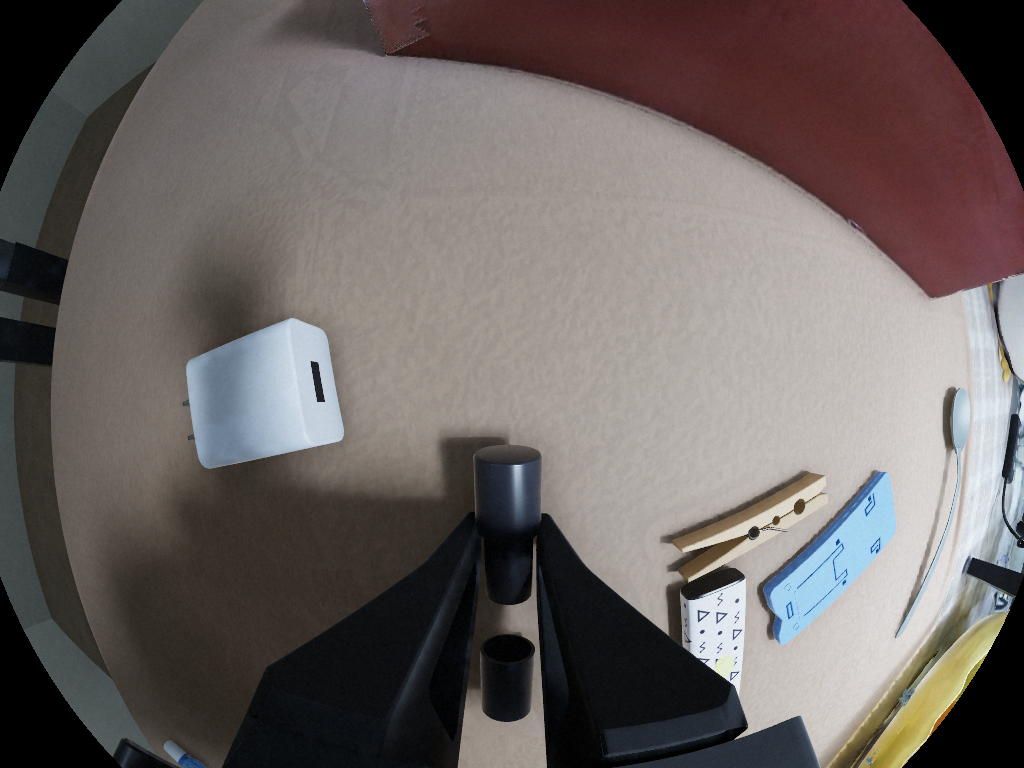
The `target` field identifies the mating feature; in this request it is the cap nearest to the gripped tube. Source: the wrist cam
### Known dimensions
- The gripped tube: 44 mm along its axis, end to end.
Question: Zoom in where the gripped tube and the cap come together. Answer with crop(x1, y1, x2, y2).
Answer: crop(360, 448, 680, 768)
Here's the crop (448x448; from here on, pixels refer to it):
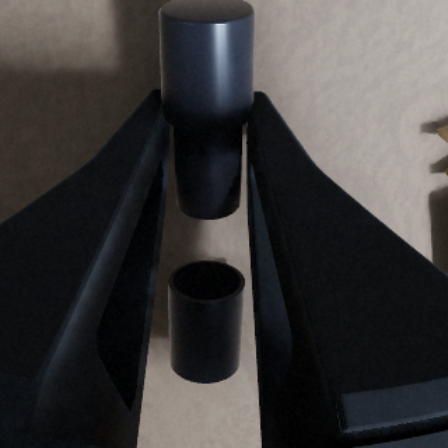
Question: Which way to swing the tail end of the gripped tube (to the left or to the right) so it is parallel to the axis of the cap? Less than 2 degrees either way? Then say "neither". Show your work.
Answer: Leading end at (208, 200)
30 mm back along its center line: (207, 75)
If it were straight, that would be at (211, 67)
The difference has a component of 3.6 px to the left
At about 5.17 px/mm, that's 3.6 / 5.17 = 0.7 mm
Its tail end leans asin(0.7 / 30) = 1° that way, so its leading end points to the right
Answer: neither
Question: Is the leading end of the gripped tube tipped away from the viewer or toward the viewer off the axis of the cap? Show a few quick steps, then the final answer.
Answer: If it were straight, the gripped tube would be seen about 61° from end-on
It's seen about 53° from end-on
Its tail end leans 61 - 53 = 8° toward the viewer, so its leading end points away from the viewer
Answer: Away
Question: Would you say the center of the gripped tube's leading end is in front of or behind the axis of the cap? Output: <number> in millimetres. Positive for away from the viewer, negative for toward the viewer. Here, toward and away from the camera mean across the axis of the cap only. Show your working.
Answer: Leading end at (208, 200), cap at (206, 280)
Gap along the axis ≈ 23.5 mm
Pushed straight in, it lands at (206, 284)
Its miss has a component of 4.6 px toward the viewer
Scale that way ≈ 2.46 px/mm
Offset = 4.6 / 2.46 = 1.9 mm
Answer: -1.9
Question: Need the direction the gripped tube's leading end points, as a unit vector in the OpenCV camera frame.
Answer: [0.00, 0.99, 0.10]
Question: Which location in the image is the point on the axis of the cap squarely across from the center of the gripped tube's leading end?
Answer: (208, 196)
